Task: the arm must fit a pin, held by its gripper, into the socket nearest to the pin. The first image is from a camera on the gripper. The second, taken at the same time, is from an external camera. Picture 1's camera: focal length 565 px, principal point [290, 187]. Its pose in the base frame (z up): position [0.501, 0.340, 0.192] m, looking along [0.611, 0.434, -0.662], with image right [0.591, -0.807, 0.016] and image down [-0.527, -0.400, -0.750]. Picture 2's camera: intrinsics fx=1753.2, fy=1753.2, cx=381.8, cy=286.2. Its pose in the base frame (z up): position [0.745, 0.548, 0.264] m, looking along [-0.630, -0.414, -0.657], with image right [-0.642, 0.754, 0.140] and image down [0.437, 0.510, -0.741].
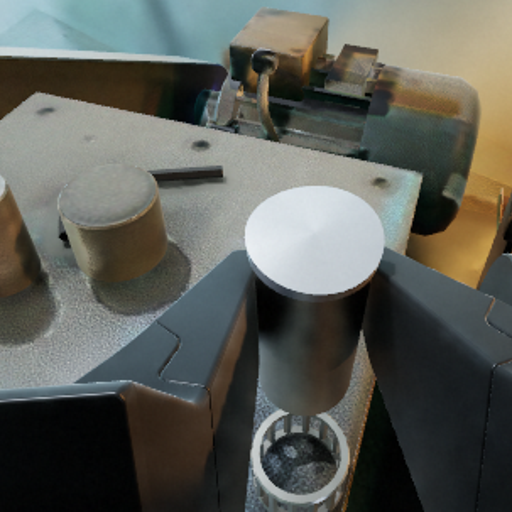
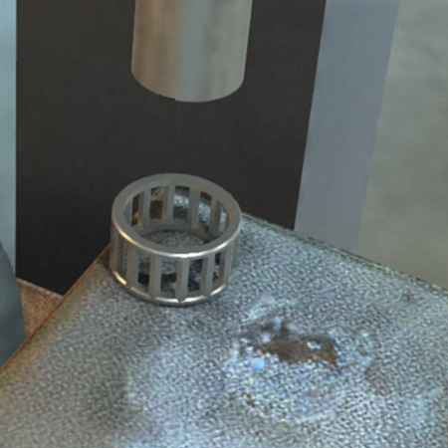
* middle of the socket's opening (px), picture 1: [300, 451]
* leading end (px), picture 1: [304, 370]
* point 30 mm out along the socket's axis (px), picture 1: [303, 389]
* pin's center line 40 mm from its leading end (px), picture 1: [312, 256]
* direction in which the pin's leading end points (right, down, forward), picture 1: [-0.02, 0.70, 0.72]
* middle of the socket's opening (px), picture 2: [177, 212]
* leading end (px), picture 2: [187, 74]
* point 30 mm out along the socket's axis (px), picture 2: [188, 84]
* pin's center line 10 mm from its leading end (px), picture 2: [192, 24]
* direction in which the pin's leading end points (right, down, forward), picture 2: [-0.14, 0.79, 0.60]
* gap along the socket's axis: 33.8 mm
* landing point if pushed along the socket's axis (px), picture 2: [175, 220]
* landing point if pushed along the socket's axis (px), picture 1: [300, 442]
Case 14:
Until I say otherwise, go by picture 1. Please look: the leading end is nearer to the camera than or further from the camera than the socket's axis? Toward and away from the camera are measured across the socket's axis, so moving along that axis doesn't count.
further
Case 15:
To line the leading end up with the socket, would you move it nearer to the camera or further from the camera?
nearer
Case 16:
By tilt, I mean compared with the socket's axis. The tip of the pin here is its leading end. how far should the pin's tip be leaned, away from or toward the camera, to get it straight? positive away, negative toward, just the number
-4.3°
